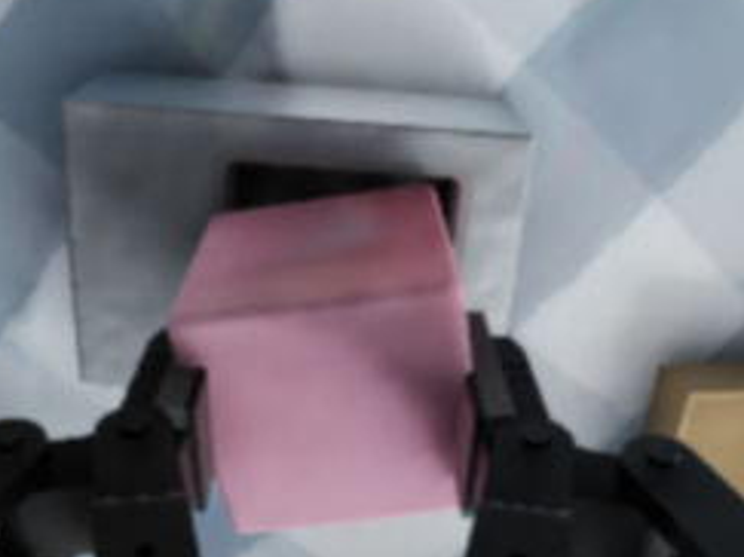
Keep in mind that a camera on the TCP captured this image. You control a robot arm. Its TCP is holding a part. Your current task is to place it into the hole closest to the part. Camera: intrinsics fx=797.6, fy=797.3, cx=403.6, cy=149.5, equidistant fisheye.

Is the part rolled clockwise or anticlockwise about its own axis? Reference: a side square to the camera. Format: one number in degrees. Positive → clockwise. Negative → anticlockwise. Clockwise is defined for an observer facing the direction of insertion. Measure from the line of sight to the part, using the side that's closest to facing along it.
-12
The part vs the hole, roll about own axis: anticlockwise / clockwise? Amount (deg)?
13° anticlockwise
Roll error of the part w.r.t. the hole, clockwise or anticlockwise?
Anticlockwise
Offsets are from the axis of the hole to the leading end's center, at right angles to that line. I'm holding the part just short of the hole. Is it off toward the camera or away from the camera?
It's off away from the camera.
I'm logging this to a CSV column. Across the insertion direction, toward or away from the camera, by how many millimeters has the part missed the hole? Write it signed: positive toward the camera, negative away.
-4.7
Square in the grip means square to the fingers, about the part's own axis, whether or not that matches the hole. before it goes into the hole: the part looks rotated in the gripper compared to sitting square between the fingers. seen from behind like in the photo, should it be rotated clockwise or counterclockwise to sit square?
clockwise
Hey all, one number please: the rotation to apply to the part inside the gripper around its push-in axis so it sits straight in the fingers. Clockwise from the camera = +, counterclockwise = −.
11°
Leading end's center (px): (338, 297)
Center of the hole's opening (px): (336, 276)
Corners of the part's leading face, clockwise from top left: (210, 213), (432, 180), (457, 370), (257, 398)
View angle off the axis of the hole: 26°
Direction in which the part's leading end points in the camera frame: [-0.06, -0.28, 0.96]
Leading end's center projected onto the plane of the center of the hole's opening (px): (339, 295)
